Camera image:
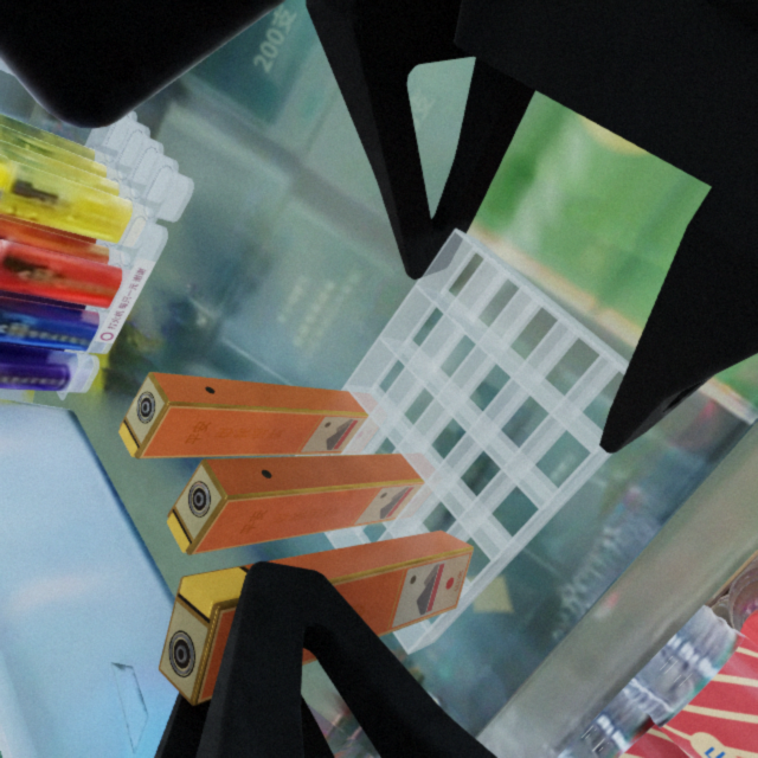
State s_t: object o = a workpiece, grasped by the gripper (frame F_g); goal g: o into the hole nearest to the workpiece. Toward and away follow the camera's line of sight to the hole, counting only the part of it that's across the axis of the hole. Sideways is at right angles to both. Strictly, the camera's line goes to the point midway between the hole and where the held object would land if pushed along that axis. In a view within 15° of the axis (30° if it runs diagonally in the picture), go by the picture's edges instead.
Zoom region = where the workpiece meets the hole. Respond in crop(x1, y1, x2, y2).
crop(300, 440, 520, 660)
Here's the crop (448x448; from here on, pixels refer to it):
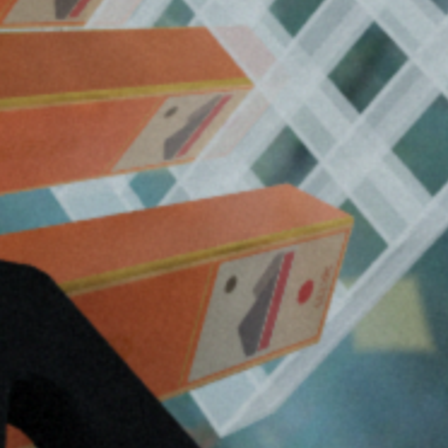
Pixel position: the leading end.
[303, 261]
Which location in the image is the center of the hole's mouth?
[312, 253]
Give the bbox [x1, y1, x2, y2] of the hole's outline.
[242, 167, 388, 339]
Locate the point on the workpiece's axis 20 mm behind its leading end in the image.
[213, 286]
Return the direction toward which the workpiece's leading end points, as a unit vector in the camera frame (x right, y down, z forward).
[0.62, 0.09, 0.78]
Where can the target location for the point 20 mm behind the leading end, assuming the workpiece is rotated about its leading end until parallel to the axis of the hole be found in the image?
[216, 289]
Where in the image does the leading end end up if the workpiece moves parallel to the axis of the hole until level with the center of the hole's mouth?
[312, 258]
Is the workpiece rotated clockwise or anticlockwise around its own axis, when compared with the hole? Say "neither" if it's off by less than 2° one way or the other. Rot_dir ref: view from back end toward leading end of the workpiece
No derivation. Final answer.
Anticlockwise
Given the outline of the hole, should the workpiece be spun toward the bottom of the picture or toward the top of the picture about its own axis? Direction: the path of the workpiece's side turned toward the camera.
Down
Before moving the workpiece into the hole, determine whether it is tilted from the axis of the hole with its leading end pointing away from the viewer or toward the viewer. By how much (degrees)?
0.8° toward
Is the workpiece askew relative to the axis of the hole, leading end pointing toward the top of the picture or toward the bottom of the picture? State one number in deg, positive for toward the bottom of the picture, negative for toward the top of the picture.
1.2
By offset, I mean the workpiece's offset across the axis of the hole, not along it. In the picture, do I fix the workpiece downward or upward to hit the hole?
Fix it upward in the picture.
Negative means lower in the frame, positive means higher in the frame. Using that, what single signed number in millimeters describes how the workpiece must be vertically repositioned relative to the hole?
+0.7 mm
